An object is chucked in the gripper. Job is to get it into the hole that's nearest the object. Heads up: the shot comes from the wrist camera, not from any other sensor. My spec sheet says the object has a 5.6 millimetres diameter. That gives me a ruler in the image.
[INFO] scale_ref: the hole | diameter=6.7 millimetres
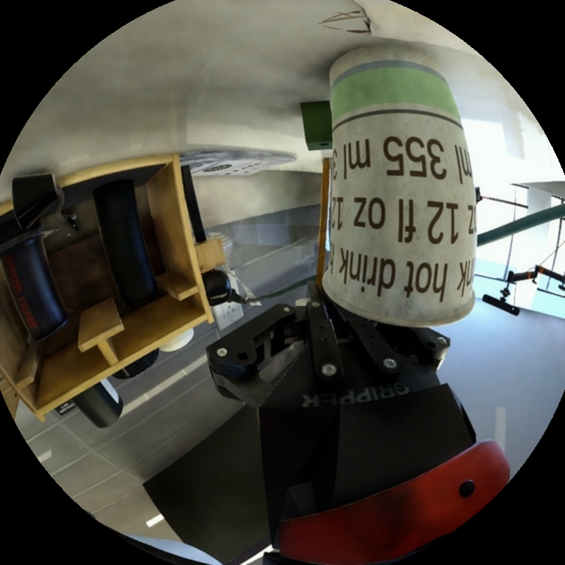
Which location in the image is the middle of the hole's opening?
(324, 144)

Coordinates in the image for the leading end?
(326, 157)

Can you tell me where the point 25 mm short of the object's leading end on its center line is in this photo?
(325, 191)

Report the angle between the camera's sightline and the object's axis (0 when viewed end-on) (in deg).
76.8

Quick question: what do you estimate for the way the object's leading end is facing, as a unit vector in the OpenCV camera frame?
[0.02, -0.93, -0.37]

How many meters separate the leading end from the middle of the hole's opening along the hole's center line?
0.010 m

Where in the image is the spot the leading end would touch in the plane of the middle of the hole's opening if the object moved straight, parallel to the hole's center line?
(325, 144)

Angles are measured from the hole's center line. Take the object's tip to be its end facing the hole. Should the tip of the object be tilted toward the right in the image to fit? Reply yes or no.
no

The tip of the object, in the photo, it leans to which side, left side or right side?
right

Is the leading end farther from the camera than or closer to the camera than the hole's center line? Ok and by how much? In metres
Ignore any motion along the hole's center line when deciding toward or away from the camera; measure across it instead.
Unclear from this view: probably between 0.002 m closer and 0.012 m farther. I'd look again from closer, or from another side.
